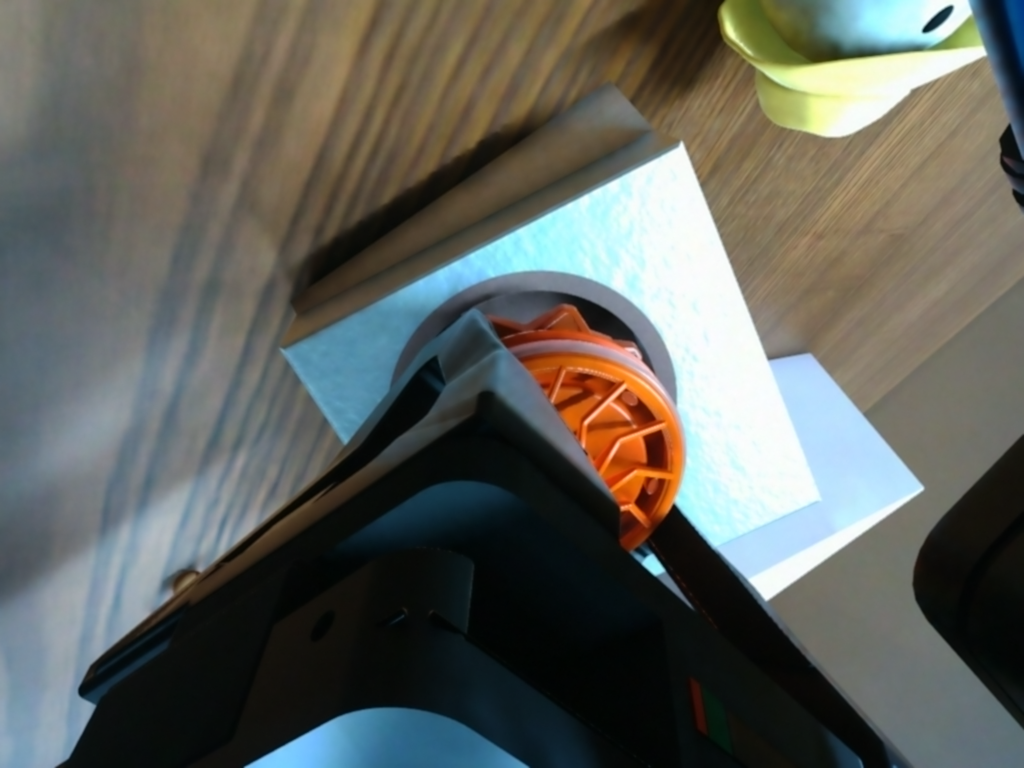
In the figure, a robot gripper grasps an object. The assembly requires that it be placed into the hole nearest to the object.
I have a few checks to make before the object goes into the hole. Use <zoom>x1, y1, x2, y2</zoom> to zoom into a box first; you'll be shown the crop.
<zoom>250, 160, 730, 640</zoom>
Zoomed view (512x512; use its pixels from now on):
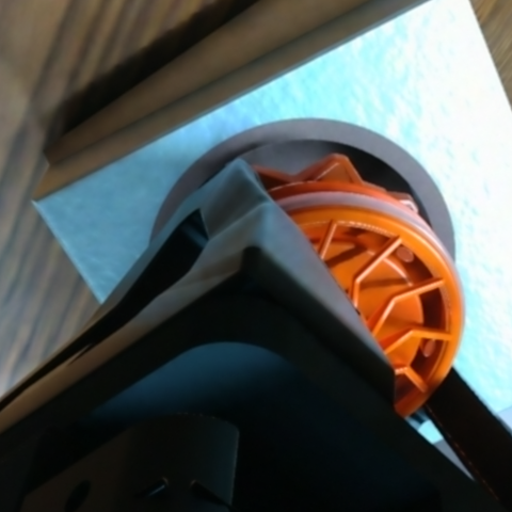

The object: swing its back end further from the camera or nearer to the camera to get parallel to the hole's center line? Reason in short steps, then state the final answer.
If it were straight, the object would be seen about 26° from end-on
It's seen about 31° from end-on
Its back end leans 31 - 26 = 5° further from the camera, so its leading end points nearer to the camera
=> nearer

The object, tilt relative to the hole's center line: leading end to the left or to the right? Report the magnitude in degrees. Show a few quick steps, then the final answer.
Leading end at [303, 271]
10 mm back along its center line: [311, 297]
If it were straight, that would be at [309, 294]
The difference has a component of 0.9 px to the right
At about 5.33 px/mm, that's 0.9 / 5.33 = 0.2 mm
Its back end leans asin(0.2 / 10) = 1° that way, so its leading end points to the left
=> 1 deg left

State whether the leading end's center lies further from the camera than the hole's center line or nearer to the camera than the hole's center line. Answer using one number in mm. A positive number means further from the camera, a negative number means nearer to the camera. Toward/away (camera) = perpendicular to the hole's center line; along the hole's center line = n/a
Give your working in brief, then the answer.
Leading end at [303, 271], hole at [303, 268]
Gap along the axis ≈ 7.2 mm
Pushed straight in, it lands at [300, 256]
Its miss has a component of 12.3 px nearer to the camera
Scale that way ≈ 4.37 px/mm
Offset = 12.3 / 4.37 = 2.8 mm
=> -2.8
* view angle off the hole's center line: 26 deg
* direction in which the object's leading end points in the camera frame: [-0.12, -0.45, 0.88]
